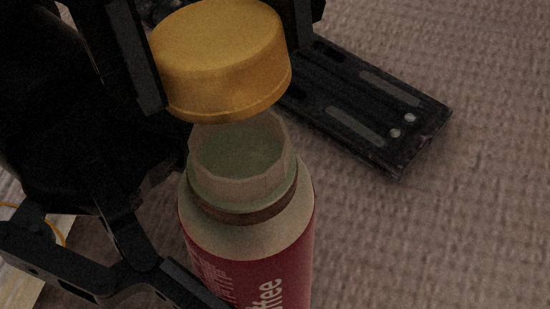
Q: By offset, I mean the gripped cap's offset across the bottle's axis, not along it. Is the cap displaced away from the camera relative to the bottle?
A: Yes

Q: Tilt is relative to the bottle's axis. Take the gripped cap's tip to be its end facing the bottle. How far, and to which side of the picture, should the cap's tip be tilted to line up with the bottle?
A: 6° to the left

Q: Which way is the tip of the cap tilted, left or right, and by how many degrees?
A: Right, 6 degrees

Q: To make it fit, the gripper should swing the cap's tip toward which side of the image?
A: Left

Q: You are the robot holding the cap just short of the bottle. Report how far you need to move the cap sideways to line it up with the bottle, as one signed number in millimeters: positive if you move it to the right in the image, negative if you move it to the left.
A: +2 mm

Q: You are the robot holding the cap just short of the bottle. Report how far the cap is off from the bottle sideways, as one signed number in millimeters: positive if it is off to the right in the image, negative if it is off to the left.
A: -2 mm

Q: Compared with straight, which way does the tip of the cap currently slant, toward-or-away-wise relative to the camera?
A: Toward the camera
